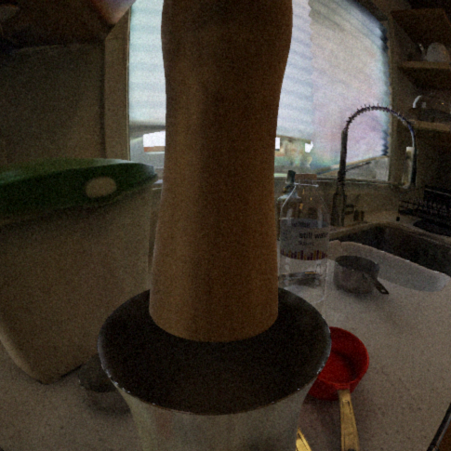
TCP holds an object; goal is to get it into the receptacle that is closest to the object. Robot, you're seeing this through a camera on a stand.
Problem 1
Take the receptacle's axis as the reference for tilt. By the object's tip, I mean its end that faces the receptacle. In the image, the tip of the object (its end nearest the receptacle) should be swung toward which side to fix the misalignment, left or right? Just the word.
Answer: right
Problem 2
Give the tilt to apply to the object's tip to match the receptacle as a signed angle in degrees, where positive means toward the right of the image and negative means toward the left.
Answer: +3°
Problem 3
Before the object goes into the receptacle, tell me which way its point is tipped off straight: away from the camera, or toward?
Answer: Toward
